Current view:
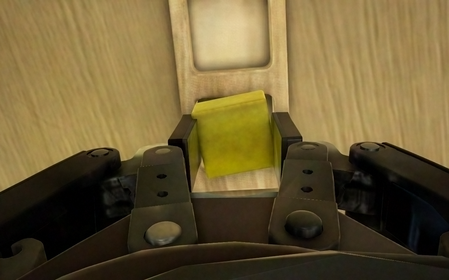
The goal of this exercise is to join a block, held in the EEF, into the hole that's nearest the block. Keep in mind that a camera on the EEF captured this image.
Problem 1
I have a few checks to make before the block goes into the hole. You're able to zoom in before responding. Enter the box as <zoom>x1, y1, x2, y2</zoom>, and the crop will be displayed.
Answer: <zoom>150, 50, 320, 220</zoom>
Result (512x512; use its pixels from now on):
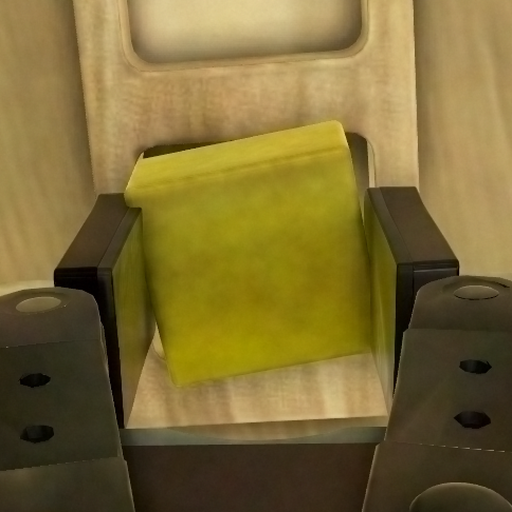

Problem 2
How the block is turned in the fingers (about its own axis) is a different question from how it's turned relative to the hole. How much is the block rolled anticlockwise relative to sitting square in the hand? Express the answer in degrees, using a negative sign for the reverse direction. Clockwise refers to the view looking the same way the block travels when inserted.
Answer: 10

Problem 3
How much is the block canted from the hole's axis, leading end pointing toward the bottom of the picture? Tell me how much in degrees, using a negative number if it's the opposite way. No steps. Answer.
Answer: -4

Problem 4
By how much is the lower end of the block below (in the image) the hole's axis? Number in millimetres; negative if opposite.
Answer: -7

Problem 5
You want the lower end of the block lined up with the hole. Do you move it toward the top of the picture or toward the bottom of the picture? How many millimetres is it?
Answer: Down, 7 mm

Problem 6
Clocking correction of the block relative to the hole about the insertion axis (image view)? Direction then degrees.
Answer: CW 8 deg

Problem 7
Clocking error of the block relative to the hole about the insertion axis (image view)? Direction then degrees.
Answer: CCW 8 deg

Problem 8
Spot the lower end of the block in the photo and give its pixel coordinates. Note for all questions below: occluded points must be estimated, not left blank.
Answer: [257, 234]

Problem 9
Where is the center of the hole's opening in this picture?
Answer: [261, 251]

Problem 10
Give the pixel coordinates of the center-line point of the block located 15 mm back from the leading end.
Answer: [257, 267]

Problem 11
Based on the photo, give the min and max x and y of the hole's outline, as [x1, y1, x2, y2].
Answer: [132, 130, 383, 364]

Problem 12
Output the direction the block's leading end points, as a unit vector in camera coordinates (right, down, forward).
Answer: [0.03, -0.35, 0.94]

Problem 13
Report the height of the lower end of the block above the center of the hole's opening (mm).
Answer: 16 mm

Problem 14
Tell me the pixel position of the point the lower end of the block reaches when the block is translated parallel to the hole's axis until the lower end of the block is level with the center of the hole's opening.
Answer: [257, 210]
